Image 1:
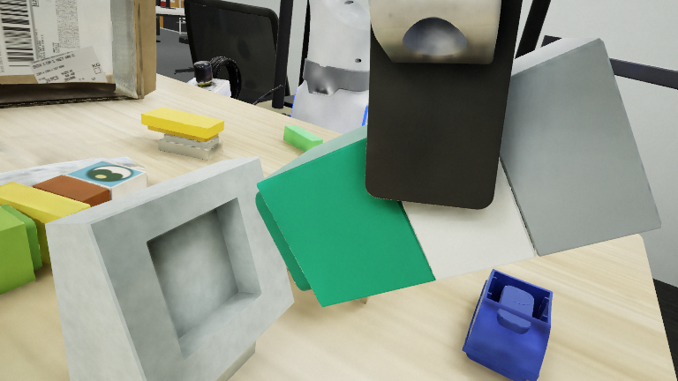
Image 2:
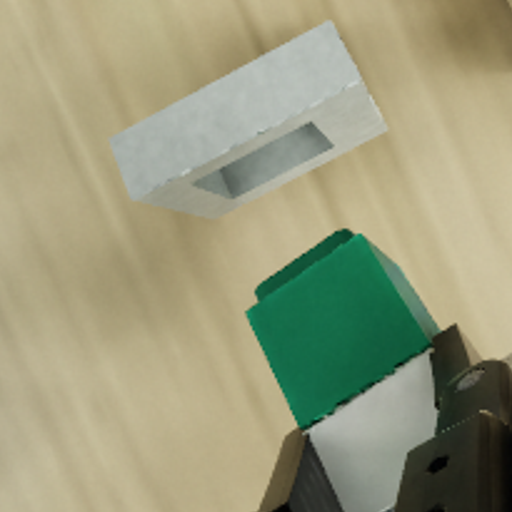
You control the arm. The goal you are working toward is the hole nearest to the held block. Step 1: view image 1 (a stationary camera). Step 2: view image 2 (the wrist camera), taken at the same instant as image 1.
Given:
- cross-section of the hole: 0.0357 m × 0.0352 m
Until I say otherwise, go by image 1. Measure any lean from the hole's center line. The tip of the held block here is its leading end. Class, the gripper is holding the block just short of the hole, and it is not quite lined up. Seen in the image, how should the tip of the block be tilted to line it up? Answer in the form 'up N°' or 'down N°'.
up 15.6°
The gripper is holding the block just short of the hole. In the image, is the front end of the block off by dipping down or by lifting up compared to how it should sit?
down
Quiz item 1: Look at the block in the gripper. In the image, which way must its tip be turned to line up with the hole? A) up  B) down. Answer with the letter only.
A
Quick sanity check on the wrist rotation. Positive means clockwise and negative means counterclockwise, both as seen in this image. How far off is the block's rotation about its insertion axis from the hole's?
-3.2°
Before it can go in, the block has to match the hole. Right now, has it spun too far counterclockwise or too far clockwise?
counterclockwise
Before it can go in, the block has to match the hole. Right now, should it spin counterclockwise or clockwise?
clockwise
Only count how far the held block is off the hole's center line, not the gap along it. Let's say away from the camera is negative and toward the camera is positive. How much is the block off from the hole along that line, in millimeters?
+3.6 mm
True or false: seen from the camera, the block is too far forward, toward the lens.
True
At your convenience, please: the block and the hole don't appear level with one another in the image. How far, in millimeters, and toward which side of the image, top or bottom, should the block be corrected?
Toward the bottom, 13.5 mm
